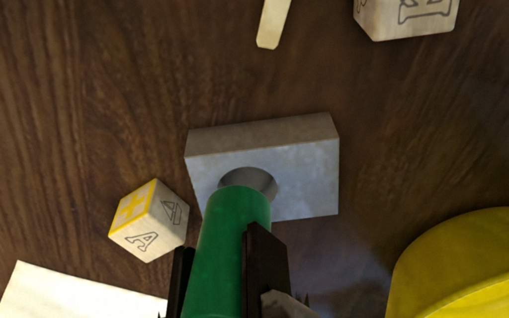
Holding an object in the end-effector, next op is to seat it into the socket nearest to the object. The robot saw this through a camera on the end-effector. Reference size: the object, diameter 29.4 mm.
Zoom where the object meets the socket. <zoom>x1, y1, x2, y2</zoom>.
<zoom>150, 70, 390, 310</zoom>
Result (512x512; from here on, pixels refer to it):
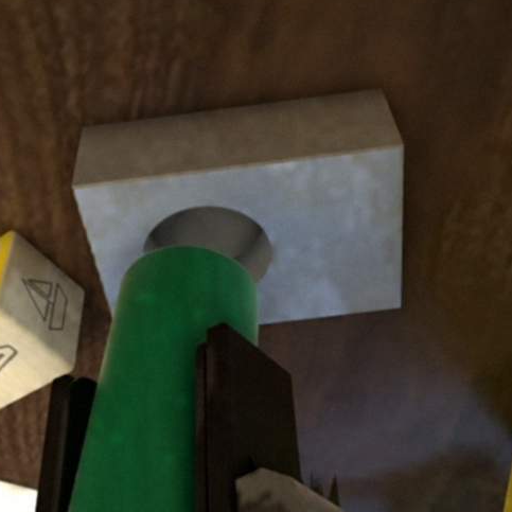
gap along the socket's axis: 19.4 mm
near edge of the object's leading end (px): (187, 243)
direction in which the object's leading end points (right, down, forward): [0.06, -0.62, 0.78]

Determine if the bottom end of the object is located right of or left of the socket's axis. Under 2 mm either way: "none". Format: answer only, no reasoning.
left

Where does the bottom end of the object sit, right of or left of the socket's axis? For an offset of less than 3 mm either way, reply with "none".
left

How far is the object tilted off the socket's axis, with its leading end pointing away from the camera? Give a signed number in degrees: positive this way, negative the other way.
-1
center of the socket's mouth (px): (207, 256)
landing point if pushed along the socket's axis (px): (189, 234)
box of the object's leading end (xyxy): [120, 243, 259, 340]
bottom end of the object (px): (189, 294)

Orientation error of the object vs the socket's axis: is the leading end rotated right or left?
right

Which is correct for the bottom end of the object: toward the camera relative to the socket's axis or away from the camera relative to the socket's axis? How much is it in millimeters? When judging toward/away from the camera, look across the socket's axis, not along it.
7.0 mm toward

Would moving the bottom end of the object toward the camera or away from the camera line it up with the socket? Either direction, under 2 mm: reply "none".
away
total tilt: 6°
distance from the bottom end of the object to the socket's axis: 8.1 mm
